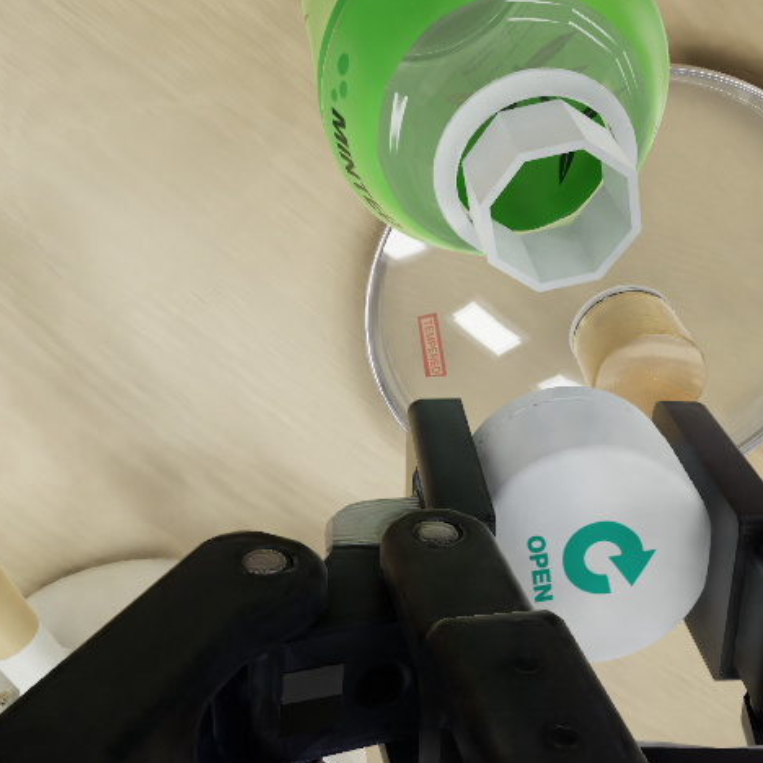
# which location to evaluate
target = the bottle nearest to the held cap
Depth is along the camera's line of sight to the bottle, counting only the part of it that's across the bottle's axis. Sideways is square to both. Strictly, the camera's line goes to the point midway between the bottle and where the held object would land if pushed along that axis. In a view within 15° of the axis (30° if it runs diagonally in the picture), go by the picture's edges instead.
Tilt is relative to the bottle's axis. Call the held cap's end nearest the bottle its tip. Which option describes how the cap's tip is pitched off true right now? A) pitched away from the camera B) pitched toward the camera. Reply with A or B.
A

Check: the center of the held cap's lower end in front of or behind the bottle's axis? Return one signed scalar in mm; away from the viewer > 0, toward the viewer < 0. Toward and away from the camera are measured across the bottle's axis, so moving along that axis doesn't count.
22.5

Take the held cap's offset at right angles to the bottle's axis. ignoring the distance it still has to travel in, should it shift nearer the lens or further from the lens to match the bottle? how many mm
nearer the lens, 22.5 mm

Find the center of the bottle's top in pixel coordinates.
(561, 218)

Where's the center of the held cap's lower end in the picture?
(562, 486)

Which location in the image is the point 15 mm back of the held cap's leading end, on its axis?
(584, 537)

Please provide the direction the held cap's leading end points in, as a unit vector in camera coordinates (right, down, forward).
[0.01, -0.32, 0.95]

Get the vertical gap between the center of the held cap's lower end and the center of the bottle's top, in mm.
29.1

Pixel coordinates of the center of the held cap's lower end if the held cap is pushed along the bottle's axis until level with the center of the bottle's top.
(521, 373)
